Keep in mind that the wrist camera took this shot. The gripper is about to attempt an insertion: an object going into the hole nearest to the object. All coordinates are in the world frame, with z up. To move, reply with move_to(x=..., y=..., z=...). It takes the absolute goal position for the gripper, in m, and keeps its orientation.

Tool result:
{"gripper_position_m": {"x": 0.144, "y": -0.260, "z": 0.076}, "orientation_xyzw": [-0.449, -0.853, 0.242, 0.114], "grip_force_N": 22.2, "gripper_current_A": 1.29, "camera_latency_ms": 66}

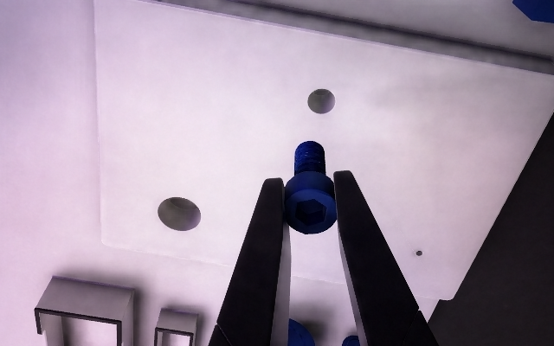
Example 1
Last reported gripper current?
1.29 A
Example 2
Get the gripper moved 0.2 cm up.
move_to(x=0.144, y=-0.260, z=0.078)
